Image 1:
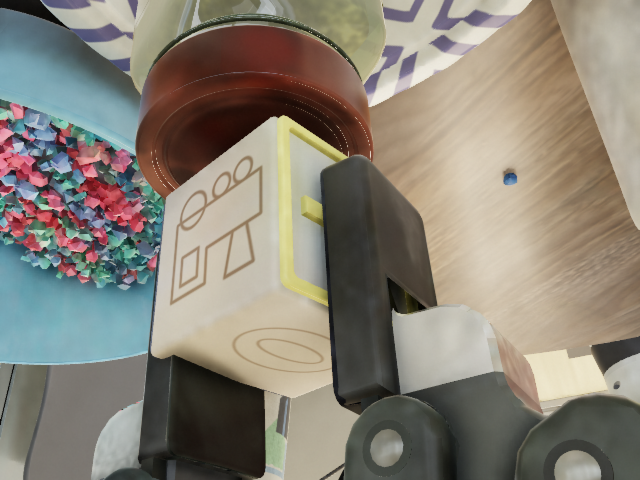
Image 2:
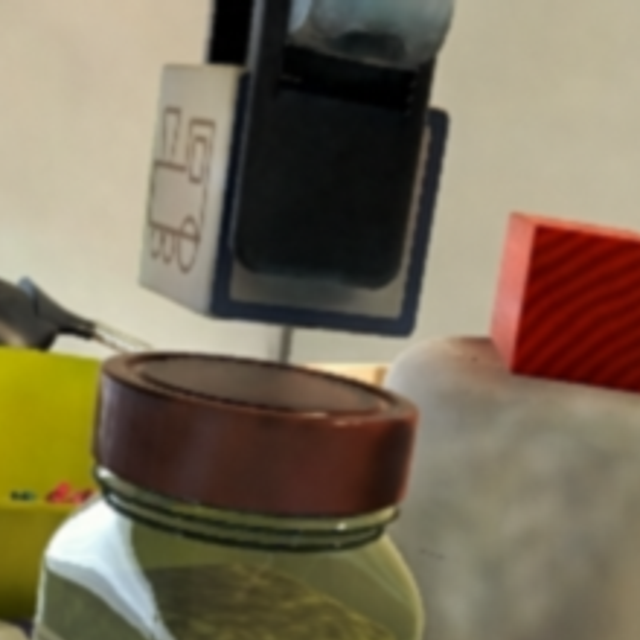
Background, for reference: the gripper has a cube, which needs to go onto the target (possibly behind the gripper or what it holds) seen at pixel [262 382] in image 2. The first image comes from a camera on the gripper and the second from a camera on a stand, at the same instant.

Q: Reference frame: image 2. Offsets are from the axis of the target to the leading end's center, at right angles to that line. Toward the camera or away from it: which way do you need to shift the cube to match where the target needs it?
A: Toward
